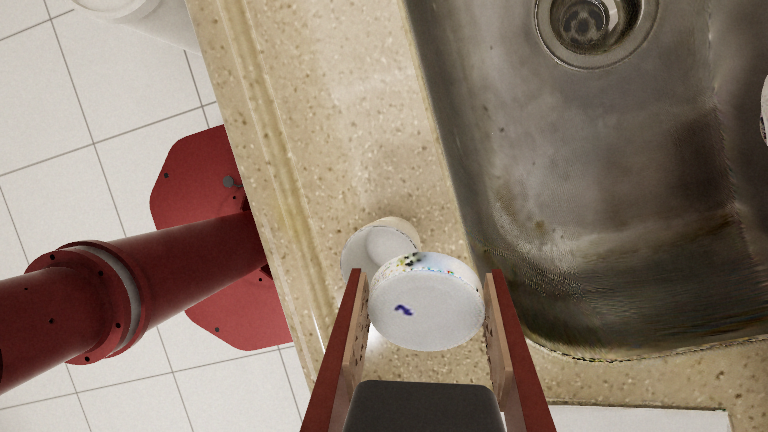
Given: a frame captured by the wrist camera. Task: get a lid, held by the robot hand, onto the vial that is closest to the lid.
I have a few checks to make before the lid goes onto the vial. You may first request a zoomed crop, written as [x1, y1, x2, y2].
[270, 110, 560, 400]
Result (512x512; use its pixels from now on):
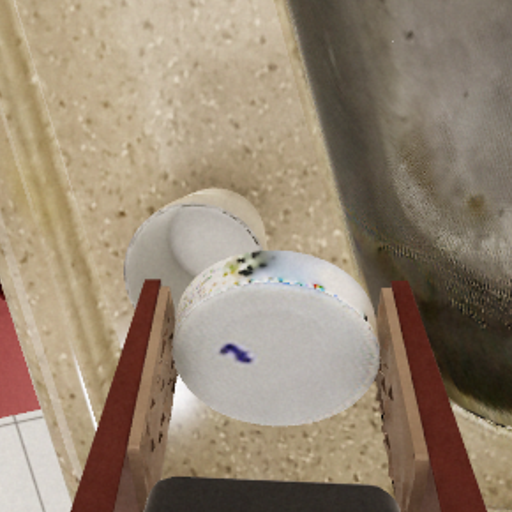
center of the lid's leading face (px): (274, 326)
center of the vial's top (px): (194, 274)
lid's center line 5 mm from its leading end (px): (274, 343)
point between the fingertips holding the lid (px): (273, 322)
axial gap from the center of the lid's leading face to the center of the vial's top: 28.8 mm
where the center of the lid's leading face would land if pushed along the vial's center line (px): (276, 289)

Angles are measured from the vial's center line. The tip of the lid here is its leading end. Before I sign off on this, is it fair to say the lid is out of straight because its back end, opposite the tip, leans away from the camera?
Yes

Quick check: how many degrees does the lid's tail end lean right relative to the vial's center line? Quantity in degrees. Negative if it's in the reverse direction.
8

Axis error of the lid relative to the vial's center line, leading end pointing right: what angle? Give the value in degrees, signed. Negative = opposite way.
-8

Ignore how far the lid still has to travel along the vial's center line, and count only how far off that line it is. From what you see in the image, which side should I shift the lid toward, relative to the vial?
The left
